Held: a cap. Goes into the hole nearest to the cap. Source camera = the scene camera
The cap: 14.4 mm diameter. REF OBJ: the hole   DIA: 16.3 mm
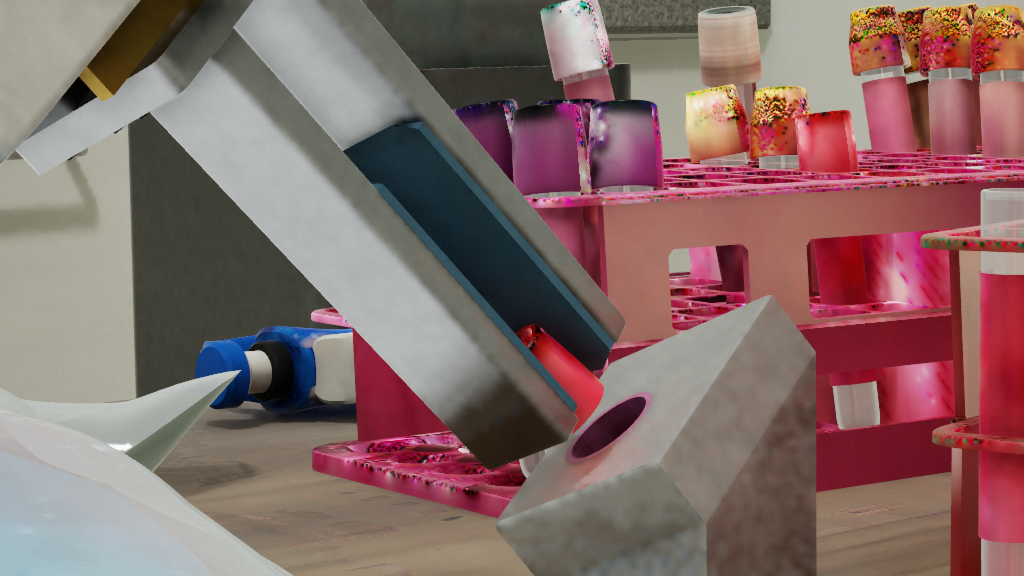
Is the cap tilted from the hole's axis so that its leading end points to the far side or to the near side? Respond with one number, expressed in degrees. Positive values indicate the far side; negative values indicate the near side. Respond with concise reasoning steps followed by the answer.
Leading end at (575, 415)
10 mm back along its center line: (534, 377)
If it were straight, that would be at (540, 371)
The difference has a component of 0.3 px to the near side
At about 1.5 px/mm, that's 0.3 / 1.5 = 0.2 mm
Its tail end leans asin(0.2 / 10) = 1° that way, so its leading end points to the far side
Final answer: 1
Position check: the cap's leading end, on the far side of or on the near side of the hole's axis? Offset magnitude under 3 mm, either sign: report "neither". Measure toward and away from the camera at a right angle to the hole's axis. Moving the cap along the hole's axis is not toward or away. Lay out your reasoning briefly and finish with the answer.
Leading end at (575, 415), hole at (608, 427)
Gap along the axis ≈ 7.4 mm
Pushed straight in, it lands at (600, 447)
Its miss has a component of 10.6 px to the near side
Scale that way ≈ 1.67 px/mm
Offset = 10.6 / 1.67 = 6.3 mm
Final answer: Near side
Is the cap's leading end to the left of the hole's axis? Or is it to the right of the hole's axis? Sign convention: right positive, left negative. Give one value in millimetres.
-3.2
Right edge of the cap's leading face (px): (604, 384)
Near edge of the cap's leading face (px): (583, 425)
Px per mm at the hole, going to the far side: 1.7
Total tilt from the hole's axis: 8°
